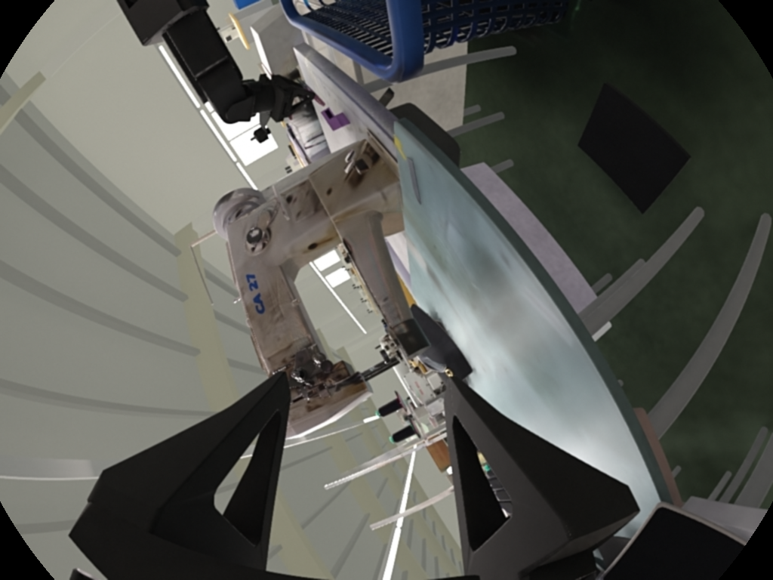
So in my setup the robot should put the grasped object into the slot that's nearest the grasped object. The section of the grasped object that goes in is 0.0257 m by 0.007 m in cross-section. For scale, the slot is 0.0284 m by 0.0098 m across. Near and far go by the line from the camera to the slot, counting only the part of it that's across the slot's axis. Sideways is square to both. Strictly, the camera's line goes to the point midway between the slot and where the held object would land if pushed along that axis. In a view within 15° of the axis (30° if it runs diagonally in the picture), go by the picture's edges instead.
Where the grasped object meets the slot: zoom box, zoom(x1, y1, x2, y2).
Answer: zoom(260, 50, 360, 150)
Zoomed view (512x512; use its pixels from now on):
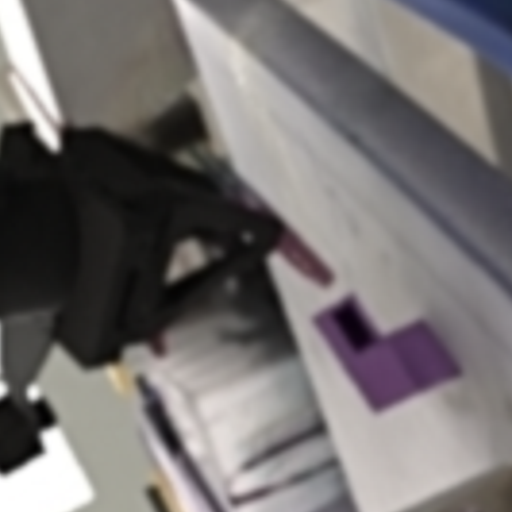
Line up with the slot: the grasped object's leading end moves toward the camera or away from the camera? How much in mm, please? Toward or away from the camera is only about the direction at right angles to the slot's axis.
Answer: Hard to tell from this view: somewhere between 11 mm toward and 0 mm. I'd look again from closer, or from another side.
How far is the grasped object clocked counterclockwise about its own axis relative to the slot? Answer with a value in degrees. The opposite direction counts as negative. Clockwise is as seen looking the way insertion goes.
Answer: 18
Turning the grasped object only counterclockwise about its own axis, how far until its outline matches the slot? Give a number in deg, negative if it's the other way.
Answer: -18
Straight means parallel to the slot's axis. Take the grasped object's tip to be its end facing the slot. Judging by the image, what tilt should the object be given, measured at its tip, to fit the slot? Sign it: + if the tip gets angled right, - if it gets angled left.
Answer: -7°
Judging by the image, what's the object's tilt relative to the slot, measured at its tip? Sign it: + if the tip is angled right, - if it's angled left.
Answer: 7°
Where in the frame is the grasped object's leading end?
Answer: [321, 279]
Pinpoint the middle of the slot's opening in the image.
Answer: [353, 326]
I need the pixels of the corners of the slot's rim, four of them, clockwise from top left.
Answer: [332, 315], [350, 304], [374, 339], [355, 350]
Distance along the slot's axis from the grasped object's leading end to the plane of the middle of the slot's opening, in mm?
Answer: Hard to tell at this size: about 0 to 61 mm. A closer look would help.
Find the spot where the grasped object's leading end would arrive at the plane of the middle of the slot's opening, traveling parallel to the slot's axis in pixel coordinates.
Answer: [351, 324]
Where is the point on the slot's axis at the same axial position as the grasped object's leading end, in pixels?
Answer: [324, 281]
